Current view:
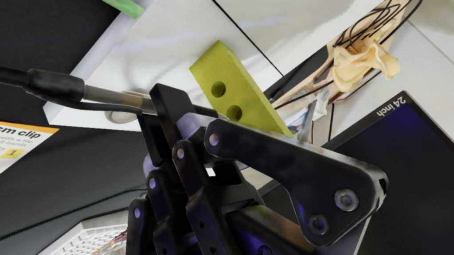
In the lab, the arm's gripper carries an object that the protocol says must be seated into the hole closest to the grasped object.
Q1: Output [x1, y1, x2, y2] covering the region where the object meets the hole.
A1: [170, 50, 270, 150]
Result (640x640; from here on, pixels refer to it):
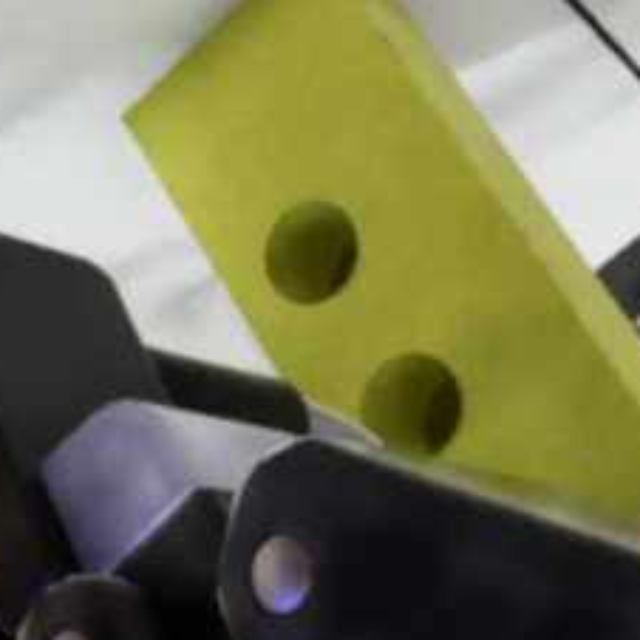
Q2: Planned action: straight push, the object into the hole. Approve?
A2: No. Tilt the object's tail end 12° closer to the camera, pivoting on its leading end. Shift the object 6.2 mm up in the image and 2.3 mm closer to the camera. Then push it straight in.
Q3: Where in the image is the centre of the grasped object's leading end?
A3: [372, 454]
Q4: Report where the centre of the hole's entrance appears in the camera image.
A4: [410, 407]
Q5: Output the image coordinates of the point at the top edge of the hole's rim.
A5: [423, 352]
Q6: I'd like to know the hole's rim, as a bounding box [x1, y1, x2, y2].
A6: [360, 351, 461, 463]
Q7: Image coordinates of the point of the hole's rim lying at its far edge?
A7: [361, 396]
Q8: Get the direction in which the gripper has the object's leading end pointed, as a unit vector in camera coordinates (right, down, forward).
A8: [0.62, 0.11, 0.77]
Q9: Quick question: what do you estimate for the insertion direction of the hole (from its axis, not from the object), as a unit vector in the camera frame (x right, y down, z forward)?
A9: [0.45, 0.07, 0.89]
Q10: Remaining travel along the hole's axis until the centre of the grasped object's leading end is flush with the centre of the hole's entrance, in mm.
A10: 2.0 mm
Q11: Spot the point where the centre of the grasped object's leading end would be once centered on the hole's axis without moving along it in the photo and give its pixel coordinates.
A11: [402, 405]
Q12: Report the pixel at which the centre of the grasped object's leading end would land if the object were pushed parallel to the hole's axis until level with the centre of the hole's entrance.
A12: [380, 455]
